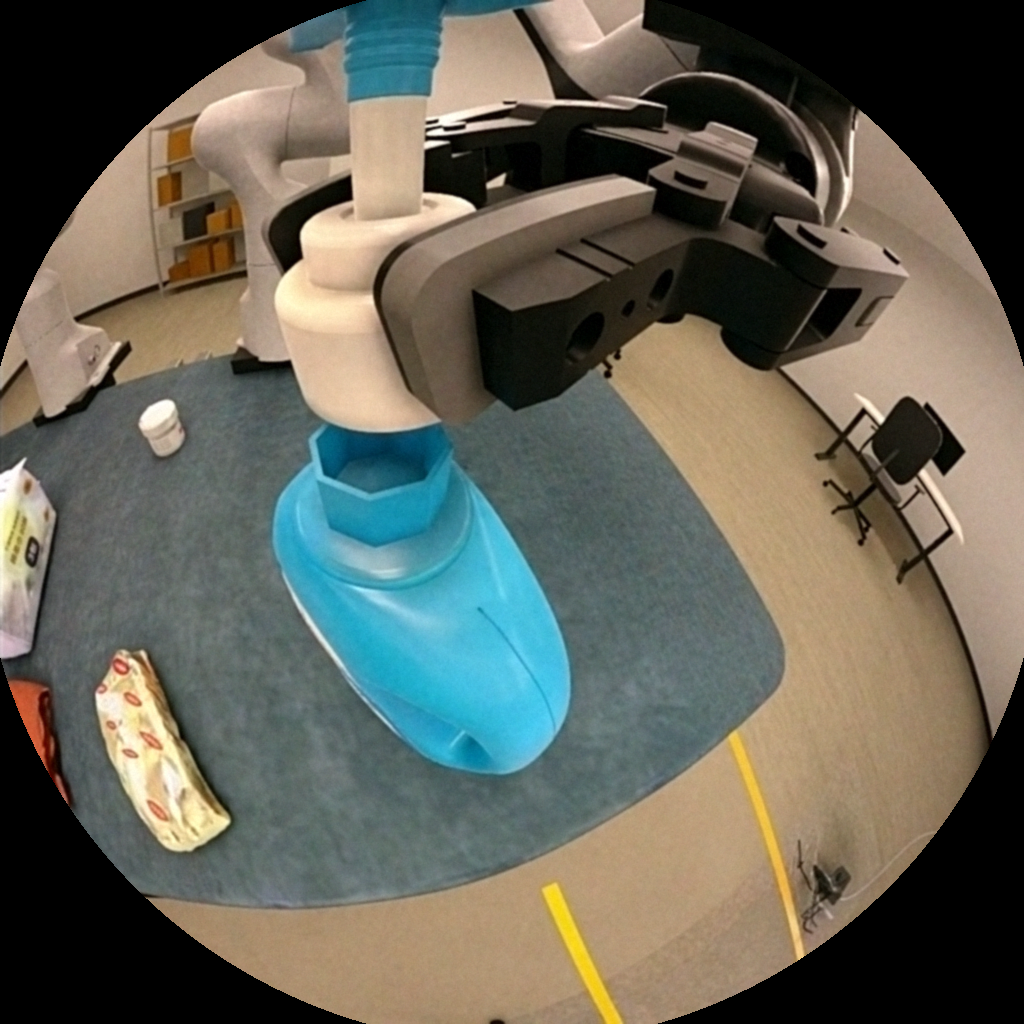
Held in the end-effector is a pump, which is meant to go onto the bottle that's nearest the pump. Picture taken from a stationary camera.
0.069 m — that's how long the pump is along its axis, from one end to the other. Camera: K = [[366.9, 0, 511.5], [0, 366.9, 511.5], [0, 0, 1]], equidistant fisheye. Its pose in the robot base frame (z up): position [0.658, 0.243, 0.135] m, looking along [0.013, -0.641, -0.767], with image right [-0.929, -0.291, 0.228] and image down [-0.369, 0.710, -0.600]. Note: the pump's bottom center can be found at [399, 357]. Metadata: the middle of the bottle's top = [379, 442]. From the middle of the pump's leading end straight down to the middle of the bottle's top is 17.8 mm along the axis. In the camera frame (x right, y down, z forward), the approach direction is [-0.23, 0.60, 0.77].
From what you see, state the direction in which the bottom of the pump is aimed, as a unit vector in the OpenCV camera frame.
[-0.13, 0.49, 0.86]
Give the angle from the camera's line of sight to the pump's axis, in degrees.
54 degrees
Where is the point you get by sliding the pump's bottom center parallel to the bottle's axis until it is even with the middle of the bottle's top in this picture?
[396, 433]
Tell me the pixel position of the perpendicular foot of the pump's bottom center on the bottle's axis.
[378, 365]
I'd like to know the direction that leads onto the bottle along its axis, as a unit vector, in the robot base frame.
[0.00, 0.00, -1.00]
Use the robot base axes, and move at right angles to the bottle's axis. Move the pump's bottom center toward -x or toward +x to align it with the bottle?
+x
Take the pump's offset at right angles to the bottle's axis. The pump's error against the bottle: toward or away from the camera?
Away
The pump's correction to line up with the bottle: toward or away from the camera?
Toward
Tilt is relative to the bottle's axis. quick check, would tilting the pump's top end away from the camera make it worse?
no
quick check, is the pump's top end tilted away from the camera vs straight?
no
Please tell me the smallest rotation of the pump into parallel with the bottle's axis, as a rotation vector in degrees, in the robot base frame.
[10, -3, 0]
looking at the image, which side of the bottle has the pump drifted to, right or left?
right
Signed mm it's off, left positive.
-3.5 mm
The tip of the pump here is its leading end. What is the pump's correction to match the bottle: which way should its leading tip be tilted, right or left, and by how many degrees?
Left, 8 degrees
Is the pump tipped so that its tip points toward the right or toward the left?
Its tip points toward the right.
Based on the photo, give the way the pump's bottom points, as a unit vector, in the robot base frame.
[-0.05, -0.17, -0.98]
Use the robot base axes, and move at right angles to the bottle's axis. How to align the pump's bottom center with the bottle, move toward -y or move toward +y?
+y
